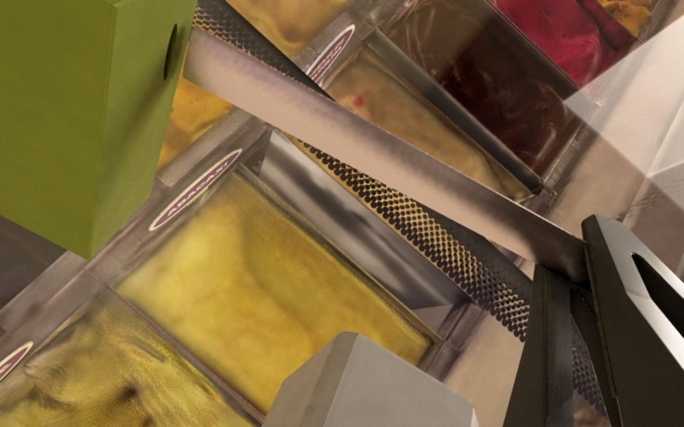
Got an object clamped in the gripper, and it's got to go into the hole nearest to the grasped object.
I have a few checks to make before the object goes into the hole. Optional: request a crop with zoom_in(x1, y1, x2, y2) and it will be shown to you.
zoom_in(150, 0, 470, 320)
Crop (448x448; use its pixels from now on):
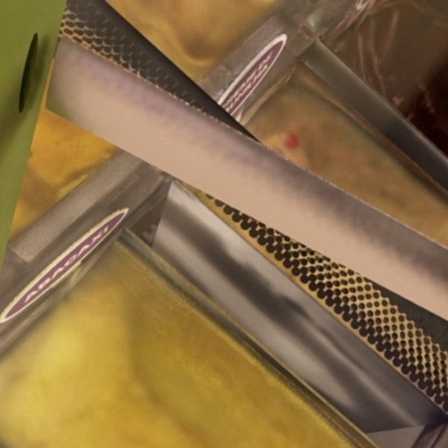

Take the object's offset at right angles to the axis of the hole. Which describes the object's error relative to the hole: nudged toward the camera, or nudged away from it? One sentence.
It's nudged away from the camera.

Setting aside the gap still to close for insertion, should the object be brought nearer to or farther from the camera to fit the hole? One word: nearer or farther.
nearer

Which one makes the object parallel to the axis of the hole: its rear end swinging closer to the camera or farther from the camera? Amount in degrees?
4° closer

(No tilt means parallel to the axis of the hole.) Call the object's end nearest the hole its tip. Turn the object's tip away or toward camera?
away

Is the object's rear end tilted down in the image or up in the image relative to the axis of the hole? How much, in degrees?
3° up

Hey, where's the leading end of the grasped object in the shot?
(53, 72)

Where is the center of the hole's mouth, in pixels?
(28, 74)

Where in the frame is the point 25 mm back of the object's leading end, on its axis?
(177, 139)

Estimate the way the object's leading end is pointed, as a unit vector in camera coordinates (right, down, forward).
[-0.88, -0.44, -0.20]

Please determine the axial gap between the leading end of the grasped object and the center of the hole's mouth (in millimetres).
2.3

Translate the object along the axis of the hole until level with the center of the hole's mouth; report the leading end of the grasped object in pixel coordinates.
(42, 66)
